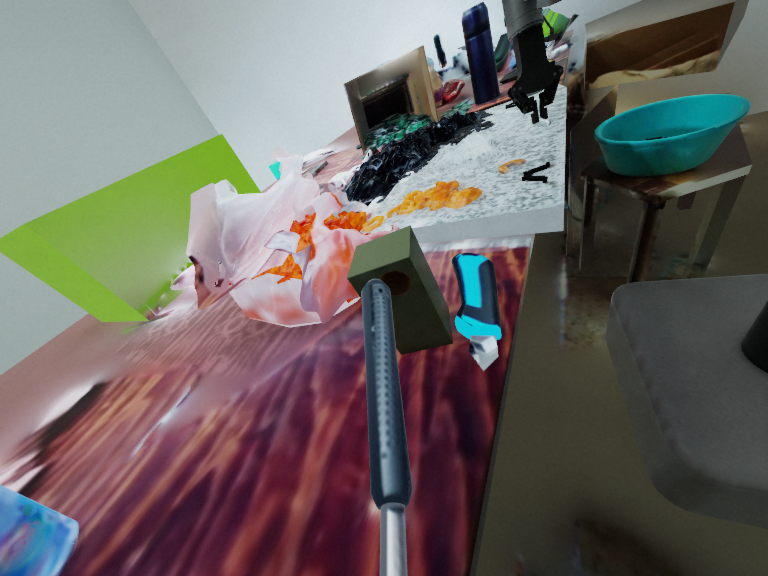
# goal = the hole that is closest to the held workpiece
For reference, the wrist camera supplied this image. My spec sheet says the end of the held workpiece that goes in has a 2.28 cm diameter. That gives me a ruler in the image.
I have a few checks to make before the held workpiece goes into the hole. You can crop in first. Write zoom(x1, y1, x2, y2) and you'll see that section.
zoom(310, 230, 450, 370)
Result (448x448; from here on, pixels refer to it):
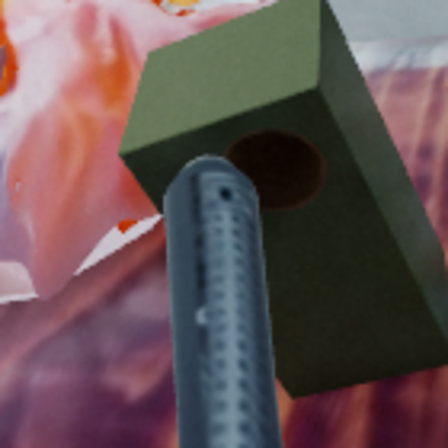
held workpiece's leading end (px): (209, 177)
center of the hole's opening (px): (272, 171)
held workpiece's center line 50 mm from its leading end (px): (214, 321)
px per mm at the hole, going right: 3.9
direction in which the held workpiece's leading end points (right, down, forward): [-0.05, -0.61, 0.79]
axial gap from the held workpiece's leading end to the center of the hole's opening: 3.4 mm
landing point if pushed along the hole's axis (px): (211, 169)
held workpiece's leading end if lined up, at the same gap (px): (272, 180)
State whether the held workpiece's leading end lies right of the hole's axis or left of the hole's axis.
left
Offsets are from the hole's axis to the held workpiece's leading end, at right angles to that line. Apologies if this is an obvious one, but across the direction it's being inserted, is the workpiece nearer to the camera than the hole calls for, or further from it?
further
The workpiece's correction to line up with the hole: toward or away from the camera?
Toward
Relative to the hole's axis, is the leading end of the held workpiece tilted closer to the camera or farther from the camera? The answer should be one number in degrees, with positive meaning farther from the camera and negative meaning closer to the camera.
4
